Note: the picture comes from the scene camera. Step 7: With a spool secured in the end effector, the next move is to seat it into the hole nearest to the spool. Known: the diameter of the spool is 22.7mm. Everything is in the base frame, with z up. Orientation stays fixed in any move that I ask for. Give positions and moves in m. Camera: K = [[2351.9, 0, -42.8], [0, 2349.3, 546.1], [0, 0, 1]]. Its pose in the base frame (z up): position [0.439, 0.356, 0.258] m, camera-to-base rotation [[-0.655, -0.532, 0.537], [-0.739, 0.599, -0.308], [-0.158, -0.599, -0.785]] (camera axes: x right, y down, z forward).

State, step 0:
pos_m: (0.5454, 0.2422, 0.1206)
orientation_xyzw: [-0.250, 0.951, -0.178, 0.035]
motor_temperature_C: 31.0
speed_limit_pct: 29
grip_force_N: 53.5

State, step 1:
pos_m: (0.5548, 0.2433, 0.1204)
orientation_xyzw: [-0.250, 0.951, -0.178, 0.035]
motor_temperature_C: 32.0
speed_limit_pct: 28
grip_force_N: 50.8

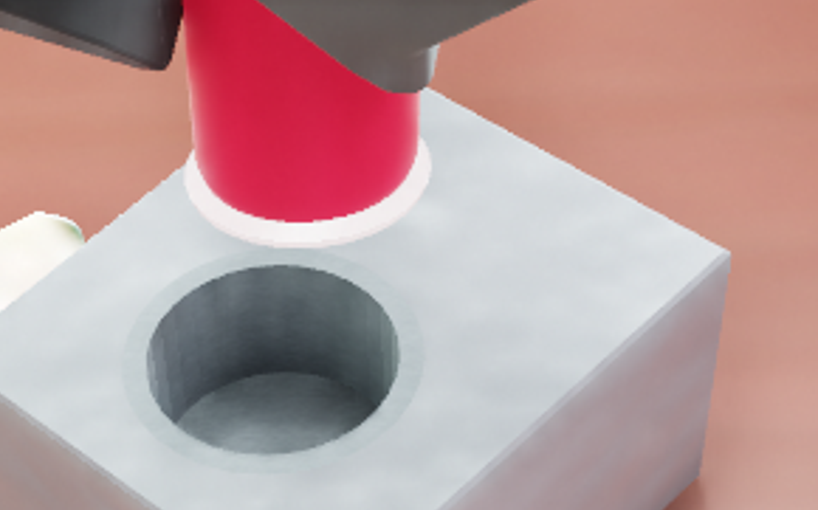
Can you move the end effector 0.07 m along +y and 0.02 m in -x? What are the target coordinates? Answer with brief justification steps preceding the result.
Now at (0.5548, 0.2433, 0.1204)
Move by (-0.0200, 0.0700, 0.0000)
x: 0.5548 - 0.0200 = 0.5348
y: 0.2433 + 0.0700 = 0.3133
z: 0.1204 + 0.0000 = 0.1204
So: (0.5348, 0.3133, 0.1204)

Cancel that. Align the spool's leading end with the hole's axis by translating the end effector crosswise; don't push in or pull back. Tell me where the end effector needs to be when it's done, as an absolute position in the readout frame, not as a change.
(0.5536, 0.2507, 0.1204)

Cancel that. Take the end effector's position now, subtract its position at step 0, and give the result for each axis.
(0.0094, 0.0011, -0.0002)
